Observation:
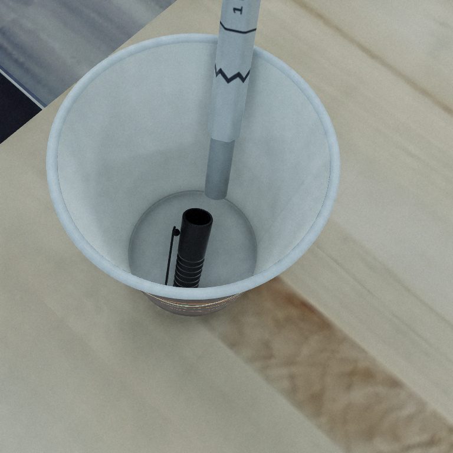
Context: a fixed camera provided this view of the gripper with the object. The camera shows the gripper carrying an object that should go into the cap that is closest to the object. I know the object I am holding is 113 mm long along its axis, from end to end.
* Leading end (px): (215,192)
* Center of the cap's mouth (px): (197,217)
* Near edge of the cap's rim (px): (196,224)
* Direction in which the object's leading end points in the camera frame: [-0.12, 0.74, 0.66]
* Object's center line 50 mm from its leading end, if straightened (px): (240,68)
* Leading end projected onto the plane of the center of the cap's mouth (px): (211,216)
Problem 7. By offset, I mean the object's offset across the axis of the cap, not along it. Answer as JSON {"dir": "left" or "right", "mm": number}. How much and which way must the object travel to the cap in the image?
{"dir": "left", "mm": 5.1}
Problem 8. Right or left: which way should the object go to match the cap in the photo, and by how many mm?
Left, 5.1 mm
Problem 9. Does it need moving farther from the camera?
No.
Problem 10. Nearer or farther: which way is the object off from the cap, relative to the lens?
Farther
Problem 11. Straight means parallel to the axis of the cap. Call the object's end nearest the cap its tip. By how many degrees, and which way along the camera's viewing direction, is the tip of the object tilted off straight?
4° away from the camera
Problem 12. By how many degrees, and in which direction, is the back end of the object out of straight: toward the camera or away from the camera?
4°, toward the camera
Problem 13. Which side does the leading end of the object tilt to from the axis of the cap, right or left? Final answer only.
Right
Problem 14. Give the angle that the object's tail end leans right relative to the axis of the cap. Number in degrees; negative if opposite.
-3
